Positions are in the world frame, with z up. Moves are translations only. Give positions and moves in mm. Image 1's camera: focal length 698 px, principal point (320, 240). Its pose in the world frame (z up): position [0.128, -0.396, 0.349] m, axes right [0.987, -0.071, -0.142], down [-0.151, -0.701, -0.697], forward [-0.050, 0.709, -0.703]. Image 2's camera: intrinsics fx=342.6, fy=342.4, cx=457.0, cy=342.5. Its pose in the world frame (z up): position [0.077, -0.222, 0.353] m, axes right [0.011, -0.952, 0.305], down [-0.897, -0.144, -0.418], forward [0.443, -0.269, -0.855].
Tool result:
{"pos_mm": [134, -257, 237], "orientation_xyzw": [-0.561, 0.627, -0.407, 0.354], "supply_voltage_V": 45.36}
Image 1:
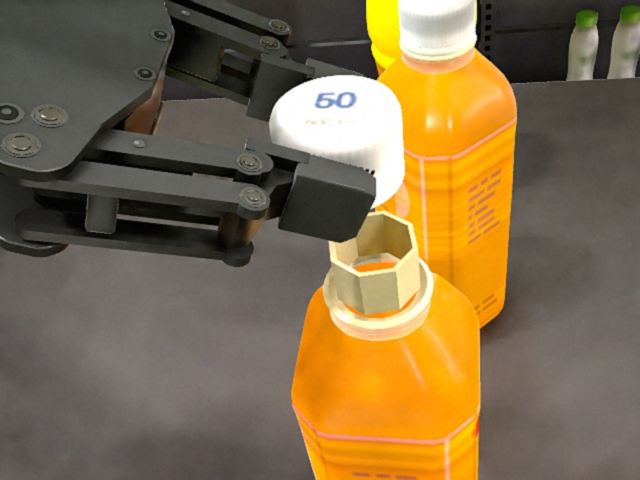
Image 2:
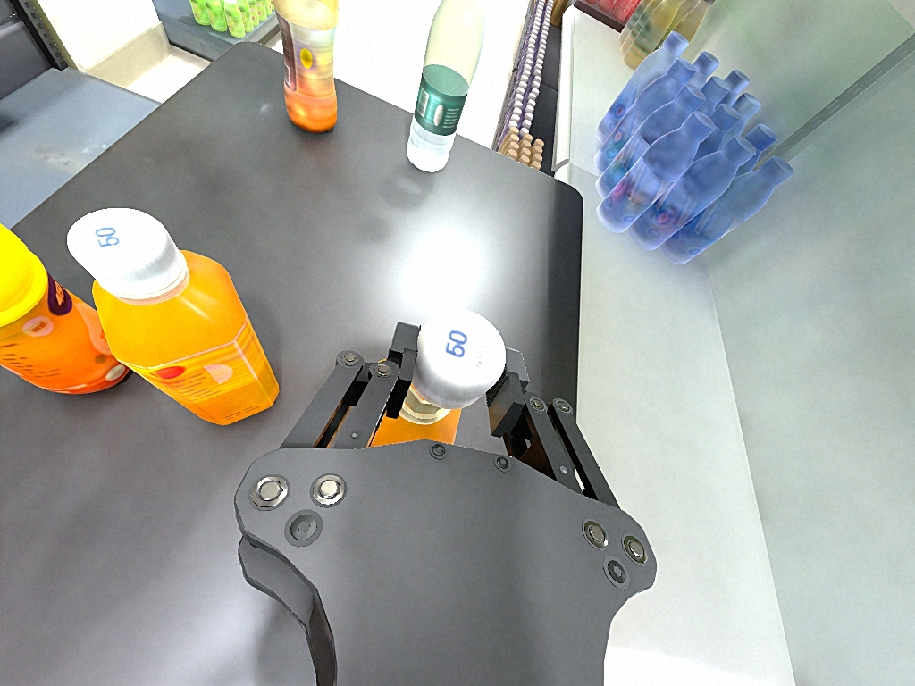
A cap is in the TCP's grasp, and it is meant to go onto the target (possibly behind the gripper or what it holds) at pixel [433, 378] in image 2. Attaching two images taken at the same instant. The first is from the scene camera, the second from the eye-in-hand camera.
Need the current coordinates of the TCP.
[134, -257, 237]

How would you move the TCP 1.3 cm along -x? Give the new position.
[121, -257, 237]

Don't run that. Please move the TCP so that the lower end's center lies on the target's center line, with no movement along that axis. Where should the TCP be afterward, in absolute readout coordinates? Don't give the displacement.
[139, -257, 237]
